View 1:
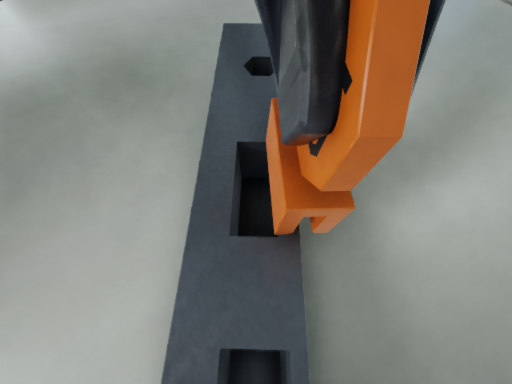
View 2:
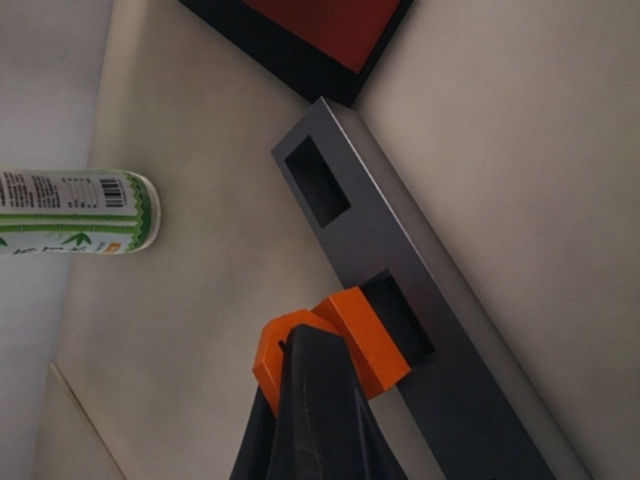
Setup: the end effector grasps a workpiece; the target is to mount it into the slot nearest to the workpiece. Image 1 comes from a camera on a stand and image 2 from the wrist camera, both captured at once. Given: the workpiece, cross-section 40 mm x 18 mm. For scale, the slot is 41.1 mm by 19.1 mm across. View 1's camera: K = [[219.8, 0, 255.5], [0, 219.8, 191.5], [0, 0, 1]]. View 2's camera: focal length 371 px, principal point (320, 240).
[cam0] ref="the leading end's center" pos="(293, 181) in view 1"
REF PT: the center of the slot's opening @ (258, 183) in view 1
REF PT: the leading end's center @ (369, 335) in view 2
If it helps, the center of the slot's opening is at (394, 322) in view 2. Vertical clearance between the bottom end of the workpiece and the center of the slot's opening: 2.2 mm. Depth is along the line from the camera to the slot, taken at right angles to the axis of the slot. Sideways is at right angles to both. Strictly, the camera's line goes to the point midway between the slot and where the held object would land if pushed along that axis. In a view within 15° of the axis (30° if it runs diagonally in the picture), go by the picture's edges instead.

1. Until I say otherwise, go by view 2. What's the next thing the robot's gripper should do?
Swing the workpiece's tail end 4° towards the camera, pivoting on its leading end. Twist it 4° clockwise, as seen from its tail end. Shift the workpiece 13 mm towards the camera. Then guide it straight in.
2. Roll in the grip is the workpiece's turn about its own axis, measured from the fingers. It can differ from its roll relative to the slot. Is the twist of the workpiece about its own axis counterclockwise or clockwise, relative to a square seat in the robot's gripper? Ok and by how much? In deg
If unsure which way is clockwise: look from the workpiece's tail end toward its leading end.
3° counterclockwise
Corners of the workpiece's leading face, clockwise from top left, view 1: (265, 140), (308, 139), (327, 233), (274, 234)
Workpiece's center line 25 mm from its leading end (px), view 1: (312, 135)
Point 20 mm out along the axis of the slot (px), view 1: (258, 151)
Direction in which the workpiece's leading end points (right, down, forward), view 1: [-0.06, 0.46, 0.89]
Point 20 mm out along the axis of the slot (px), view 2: (372, 334)
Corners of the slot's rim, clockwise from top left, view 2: (354, 289), (387, 268), (441, 360), (402, 376)
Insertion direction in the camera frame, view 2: [0.58, -0.05, 0.81]
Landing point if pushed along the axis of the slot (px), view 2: (371, 334)
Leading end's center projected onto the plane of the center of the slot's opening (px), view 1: (292, 184)
